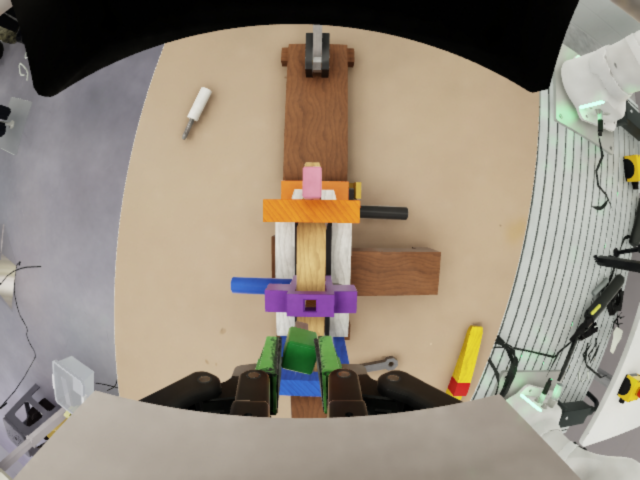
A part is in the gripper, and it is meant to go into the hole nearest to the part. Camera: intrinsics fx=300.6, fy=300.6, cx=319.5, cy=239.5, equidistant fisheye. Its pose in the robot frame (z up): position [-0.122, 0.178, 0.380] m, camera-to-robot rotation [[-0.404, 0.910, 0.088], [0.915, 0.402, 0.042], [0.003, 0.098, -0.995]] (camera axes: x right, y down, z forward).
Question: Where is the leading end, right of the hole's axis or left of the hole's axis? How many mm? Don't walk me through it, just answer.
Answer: left, 5.1 mm
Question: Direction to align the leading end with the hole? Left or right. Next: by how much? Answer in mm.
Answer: right, 5.1 mm
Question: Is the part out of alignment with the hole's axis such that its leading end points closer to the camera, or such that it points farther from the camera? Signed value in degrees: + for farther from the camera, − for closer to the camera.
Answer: +4
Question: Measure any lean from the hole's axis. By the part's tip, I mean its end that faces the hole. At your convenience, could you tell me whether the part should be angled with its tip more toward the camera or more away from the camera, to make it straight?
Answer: Toward
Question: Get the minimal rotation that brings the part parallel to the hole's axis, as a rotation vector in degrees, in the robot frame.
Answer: [2, 4, 0]
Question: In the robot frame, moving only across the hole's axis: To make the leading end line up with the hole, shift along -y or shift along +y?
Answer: +y
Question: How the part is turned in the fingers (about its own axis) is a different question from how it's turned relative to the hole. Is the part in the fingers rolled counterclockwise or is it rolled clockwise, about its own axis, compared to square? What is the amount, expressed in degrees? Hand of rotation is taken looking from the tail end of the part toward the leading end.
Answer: clockwise, 14°
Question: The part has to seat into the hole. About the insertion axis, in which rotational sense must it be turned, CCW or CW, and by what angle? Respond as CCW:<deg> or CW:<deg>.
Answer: CCW:15
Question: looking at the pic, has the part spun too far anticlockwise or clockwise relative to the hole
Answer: clockwise
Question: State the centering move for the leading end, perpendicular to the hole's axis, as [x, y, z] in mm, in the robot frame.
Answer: [-4.9, 3.8, 0.0]
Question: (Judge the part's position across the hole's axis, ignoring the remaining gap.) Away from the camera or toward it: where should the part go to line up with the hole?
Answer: Toward it
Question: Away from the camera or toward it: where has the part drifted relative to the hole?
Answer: Away from it
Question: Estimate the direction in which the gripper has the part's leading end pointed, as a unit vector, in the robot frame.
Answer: [0.07, -0.03, -1.00]
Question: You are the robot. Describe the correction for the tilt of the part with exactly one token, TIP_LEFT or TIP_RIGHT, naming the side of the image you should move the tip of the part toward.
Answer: TIP_RIGHT
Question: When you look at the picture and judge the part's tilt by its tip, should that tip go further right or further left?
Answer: The tip should go further right.
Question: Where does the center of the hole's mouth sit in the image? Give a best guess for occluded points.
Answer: (310, 305)
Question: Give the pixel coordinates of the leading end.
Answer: (300, 325)
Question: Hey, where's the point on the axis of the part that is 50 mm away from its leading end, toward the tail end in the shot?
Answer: (300, 357)
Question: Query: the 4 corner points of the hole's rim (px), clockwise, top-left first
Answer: (304, 299), (316, 299), (316, 311), (304, 311)
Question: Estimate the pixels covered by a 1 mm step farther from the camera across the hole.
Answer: 1.3
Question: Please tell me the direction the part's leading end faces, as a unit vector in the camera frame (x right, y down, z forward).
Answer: [-0.06, -0.04, 1.00]
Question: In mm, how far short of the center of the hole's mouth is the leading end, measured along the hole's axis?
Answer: 32.4 mm
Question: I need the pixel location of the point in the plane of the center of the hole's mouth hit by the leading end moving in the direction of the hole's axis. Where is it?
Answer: (303, 309)
